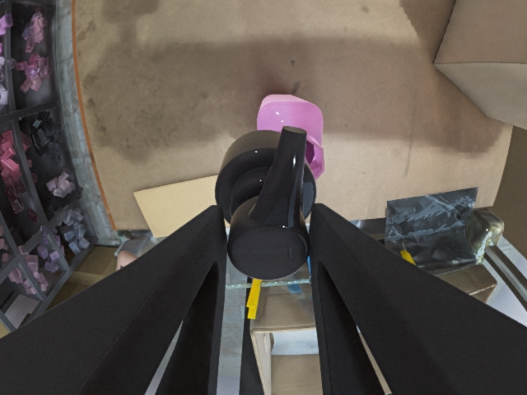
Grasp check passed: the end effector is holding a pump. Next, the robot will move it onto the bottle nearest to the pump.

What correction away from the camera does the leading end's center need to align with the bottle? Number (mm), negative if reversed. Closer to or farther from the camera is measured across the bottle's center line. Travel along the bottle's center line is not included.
7

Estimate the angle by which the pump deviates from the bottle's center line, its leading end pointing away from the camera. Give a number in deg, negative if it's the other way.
-5

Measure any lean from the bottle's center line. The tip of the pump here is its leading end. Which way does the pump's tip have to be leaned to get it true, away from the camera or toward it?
Away

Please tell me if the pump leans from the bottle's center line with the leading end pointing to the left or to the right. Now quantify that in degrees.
0°

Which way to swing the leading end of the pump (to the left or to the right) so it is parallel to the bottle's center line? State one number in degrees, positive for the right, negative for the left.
0
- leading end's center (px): (264, 170)
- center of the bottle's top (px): (296, 163)
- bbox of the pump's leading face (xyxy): [222, 130, 306, 206]
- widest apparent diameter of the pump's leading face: 85 px
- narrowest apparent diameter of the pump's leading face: 76 px
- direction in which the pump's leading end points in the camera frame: [-0.02, -0.51, 0.86]
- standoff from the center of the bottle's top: 20 mm
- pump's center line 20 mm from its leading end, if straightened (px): (264, 191)
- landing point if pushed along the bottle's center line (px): (264, 156)
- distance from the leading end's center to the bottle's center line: 16 mm
